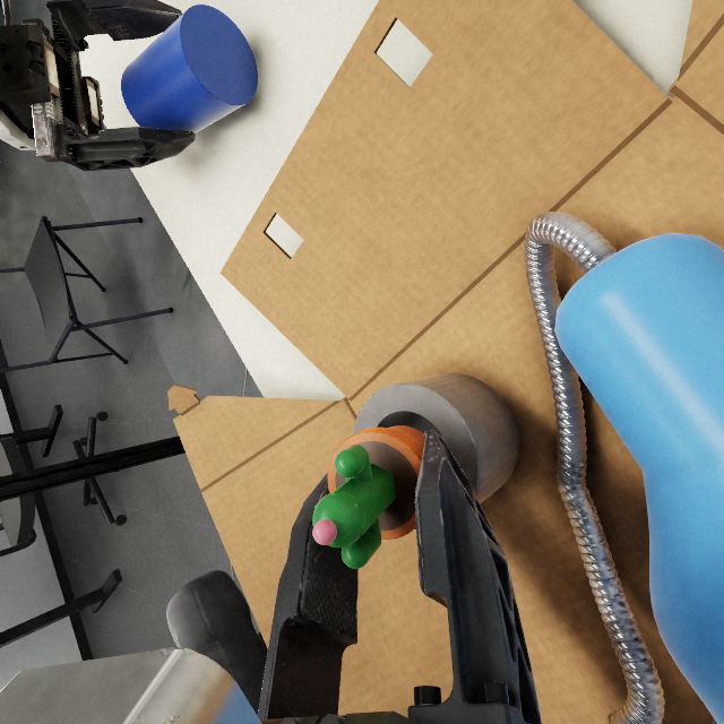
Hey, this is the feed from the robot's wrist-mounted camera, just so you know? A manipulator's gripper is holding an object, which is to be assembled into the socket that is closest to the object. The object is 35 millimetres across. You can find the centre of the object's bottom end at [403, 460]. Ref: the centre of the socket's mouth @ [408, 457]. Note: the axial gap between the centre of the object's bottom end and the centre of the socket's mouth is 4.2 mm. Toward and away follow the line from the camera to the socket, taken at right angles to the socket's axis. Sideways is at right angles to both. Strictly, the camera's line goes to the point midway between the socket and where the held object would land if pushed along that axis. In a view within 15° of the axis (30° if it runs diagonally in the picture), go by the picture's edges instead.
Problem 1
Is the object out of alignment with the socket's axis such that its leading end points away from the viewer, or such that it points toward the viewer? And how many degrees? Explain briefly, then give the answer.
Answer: Leading end at [403, 460]
50 mm back along its center line: [347, 511]
If it were straight, that would be at [308, 505]
The difference has a component of 28.9 px toward the viewer
At about 2.36 px/mm, that's 28.9 / 2.36 = 12.2 mm
Its rear end leans asin(12.2 / 50) = 14° that way, so its leading end points away from the viewer
=> away, 14 deg
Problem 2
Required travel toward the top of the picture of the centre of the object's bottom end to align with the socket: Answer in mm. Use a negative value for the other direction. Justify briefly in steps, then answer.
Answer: Leading end at [403, 460], socket at [408, 457]
Gap along the axis ≈ 4.2 mm
Pushed straight in, it lands at [409, 457]
Its miss has a component of 0.7 px toward the bottom of the picture
Scale that way ≈ 2.65 px/mm
Offset = 0.7 / 2.65 = 0.3 mm
=> 0.3
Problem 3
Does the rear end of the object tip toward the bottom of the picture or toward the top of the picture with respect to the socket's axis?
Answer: down
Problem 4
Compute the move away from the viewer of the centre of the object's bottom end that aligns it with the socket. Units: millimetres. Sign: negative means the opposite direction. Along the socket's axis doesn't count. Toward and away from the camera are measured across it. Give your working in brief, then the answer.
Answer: Leading end at [403, 460], socket at [408, 457]
Gap along the axis ≈ 4.2 mm
Pushed straight in, it lands at [409, 457]
Its miss has a component of 1.0 px toward the viewer
Scale that way ≈ 2.05 px/mm
Offset = 1.0 / 2.05 = 0.5 mm
=> 0.5
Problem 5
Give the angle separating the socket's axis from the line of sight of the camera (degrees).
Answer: 37 deg
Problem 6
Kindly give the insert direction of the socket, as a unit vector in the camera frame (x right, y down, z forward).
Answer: [0.63, -0.09, 0.77]
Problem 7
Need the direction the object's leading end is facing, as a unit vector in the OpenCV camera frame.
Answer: [0.40, -0.07, 0.91]
